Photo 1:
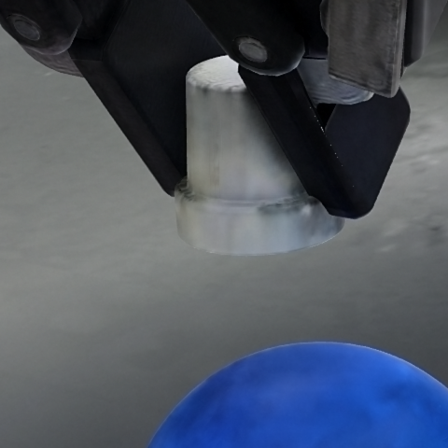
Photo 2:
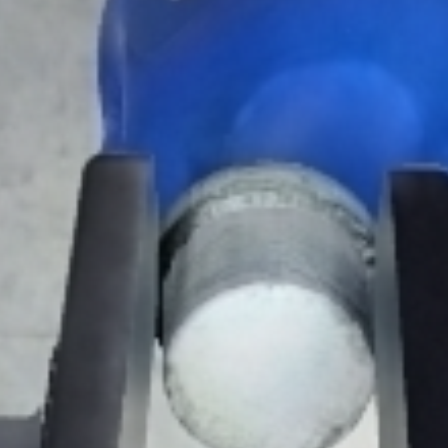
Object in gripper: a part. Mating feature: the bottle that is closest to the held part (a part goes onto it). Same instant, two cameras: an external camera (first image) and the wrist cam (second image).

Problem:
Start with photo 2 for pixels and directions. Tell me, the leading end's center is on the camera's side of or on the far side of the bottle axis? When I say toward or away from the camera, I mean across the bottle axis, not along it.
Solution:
camera's side
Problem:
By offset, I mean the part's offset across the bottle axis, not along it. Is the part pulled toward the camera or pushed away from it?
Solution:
pulled
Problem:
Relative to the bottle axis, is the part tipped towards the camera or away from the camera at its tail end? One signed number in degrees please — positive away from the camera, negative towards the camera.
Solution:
-4
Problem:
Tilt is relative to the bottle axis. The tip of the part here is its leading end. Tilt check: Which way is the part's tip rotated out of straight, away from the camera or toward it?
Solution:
The tip is rotated 4° away from the camera.
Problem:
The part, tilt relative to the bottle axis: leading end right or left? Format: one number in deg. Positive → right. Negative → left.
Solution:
1
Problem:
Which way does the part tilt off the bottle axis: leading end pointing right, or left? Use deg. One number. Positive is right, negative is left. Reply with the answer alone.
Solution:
1
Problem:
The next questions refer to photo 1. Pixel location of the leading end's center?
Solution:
(261, 228)
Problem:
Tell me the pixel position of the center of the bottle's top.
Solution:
(299, 356)
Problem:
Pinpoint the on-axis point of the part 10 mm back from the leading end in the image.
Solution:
(257, 164)
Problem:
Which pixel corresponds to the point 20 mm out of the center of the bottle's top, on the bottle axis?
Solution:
(289, 236)
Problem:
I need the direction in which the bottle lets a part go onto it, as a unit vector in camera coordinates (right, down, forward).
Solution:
[0.06, 0.90, 0.43]
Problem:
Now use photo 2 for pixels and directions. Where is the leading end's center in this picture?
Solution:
(267, 270)
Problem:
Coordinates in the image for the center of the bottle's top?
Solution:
(304, 193)
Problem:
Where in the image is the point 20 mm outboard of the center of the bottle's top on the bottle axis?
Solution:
(313, 269)
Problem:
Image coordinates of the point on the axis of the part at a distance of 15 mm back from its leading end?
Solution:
(268, 332)
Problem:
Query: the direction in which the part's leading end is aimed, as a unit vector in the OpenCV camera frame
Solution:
[0.00, -0.18, 0.98]
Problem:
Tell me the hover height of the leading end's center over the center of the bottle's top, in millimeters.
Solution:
20.5
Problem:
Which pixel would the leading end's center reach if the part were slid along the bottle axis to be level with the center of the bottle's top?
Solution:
(263, 191)
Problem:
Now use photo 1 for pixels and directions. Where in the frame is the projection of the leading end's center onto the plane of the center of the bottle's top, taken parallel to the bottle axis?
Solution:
(272, 350)
